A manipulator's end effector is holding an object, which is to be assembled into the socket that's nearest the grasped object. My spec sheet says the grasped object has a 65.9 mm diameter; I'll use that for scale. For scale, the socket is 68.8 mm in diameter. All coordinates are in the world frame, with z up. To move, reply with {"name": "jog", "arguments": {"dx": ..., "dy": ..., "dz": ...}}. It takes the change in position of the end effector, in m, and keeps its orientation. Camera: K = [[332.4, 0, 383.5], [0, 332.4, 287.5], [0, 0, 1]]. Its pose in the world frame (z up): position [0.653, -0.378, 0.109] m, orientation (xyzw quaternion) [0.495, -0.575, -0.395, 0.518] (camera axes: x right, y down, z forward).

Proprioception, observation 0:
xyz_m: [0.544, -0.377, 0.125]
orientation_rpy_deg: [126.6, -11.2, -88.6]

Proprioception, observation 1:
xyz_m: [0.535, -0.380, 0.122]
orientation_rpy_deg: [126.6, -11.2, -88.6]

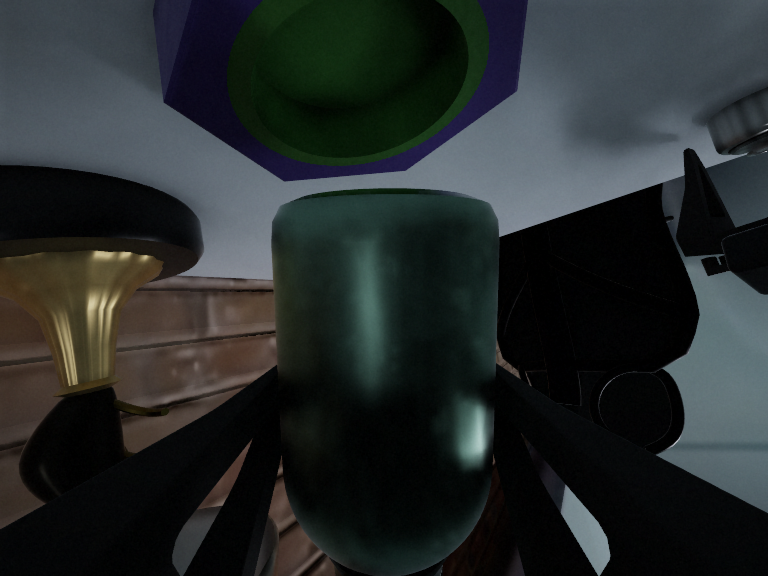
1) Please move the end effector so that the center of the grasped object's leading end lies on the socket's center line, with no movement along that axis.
{"name": "jog", "arguments": {"dx": -0.003, "dy": -0.001, "dz": 0.000}}
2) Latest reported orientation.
[126.6, -11.2, -88.6]
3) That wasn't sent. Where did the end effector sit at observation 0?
[0.544, -0.377, 0.125]
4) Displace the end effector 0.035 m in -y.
{"name": "jog", "arguments": {"dx": 0.000, "dy": -0.035, "dz": 0.000}}
